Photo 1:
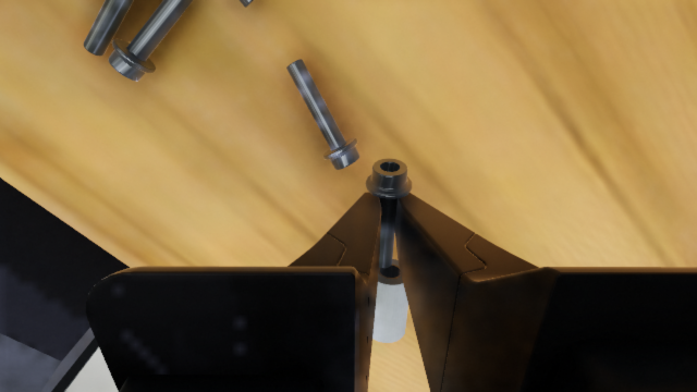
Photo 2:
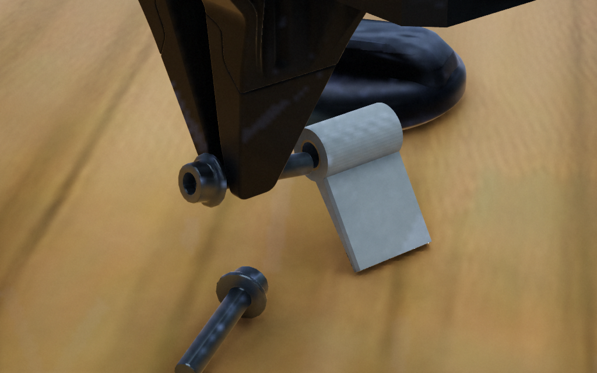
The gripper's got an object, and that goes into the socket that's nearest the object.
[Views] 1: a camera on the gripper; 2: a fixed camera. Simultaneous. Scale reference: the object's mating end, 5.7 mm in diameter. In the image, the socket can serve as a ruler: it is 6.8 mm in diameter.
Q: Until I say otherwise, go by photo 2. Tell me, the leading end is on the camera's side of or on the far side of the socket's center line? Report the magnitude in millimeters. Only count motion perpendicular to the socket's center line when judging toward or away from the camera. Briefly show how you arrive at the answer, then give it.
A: Photo 2: leading end at (306, 163), socket at (310, 155)
Photo 1: leading end at (383, 262), socket at (390, 271)
Let g be the gap along the axis, d the offset away from photo 2's camera, and s the offset downward in photo 2
s ≈ 1.6 mm
In photo 2 it looks 1.5 mm out along the axis: 0.83 g + 0.55 d = 1.5
In photo 1 it looks -2.4 mm across the axis (right is positive): 0.77 d - 0.63 s = -2.4
Solving: g = 3.0 mm, d = -1.8 mm
Final answer: camera's side, 1.8 mm
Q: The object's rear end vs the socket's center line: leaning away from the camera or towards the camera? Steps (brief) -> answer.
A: If it were straight, the object would be seen about 57° from end-on
It's seen about 51° from end-on
Its rear end leans 57 - 51 = 6° towards the camera, so its leading end points away from the camera
Final answer: towards
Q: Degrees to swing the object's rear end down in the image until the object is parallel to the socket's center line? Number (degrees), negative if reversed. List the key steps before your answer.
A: Leading end at (306, 163)
30 mm back along its center line: (211, 179)
If it were straight, that would be at (208, 197)
The difference has a component of 16.2 px up in the image
At about 4.17 px/mm, that's 16.2 / 4.17 = 3.9 mm
Its rear end leans asin(3.9 / 30) = 7° that way, so its leading end points down in the image
Final answer: 7
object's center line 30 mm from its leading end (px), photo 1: (388, 186)
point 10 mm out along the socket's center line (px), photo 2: (279, 166)
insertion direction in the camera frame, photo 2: [0.79, -0.29, 0.54]
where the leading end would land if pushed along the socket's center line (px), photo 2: (316, 159)
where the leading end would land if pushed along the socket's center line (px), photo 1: (382, 270)
